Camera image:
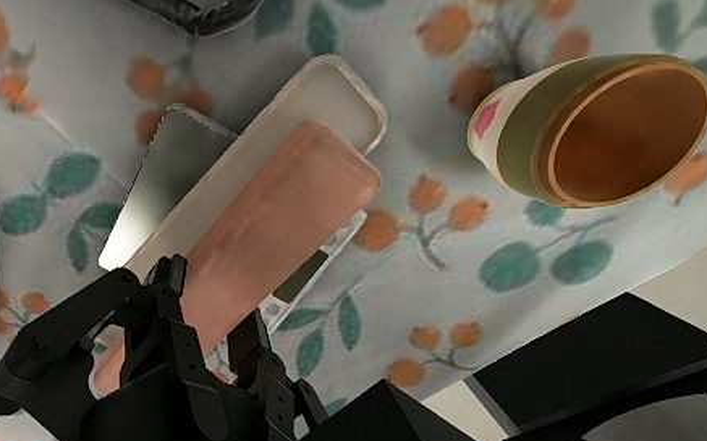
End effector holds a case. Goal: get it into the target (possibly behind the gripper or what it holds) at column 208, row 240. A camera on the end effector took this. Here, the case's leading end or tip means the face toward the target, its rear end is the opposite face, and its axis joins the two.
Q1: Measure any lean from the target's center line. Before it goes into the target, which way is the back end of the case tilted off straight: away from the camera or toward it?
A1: The back end is tilted 1.7° away from the camera.

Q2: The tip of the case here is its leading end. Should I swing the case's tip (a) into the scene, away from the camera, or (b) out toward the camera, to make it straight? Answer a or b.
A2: a

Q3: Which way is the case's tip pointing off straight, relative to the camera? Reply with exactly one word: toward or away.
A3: toward

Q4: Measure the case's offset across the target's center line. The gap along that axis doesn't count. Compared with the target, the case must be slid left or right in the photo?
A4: Left

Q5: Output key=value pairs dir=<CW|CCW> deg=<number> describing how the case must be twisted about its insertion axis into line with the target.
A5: dir=CW deg=4.6

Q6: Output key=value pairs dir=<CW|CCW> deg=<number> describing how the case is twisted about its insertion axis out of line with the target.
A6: dir=CCW deg=4.6

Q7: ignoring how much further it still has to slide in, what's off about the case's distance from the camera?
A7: it's too far
